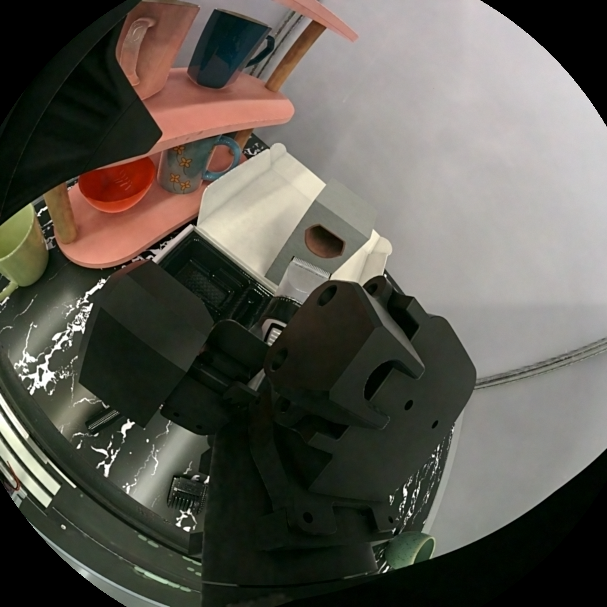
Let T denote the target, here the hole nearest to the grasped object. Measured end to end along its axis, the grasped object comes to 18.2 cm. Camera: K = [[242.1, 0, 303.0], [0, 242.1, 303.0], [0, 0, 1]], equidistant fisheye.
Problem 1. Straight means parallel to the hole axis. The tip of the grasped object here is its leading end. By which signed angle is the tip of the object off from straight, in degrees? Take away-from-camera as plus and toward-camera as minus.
-3°
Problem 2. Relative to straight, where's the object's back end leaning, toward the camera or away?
It's leaning away from the camera.
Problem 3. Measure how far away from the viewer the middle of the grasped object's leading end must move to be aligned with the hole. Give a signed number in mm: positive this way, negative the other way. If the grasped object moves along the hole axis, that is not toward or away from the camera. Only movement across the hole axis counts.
-4.6
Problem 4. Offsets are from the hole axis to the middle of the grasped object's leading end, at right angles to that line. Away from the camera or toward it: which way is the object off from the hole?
away
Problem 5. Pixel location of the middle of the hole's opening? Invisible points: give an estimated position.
[323, 242]
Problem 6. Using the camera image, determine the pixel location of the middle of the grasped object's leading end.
[312, 264]
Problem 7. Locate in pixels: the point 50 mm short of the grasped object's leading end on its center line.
[293, 303]
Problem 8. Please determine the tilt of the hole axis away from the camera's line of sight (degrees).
39°
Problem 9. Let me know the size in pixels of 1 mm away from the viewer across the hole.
0.7
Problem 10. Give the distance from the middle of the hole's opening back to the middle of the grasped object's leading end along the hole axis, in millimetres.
31.9 mm
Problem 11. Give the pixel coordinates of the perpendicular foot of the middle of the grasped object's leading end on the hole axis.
[314, 261]
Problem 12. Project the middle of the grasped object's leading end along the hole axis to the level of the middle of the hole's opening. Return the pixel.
[322, 245]
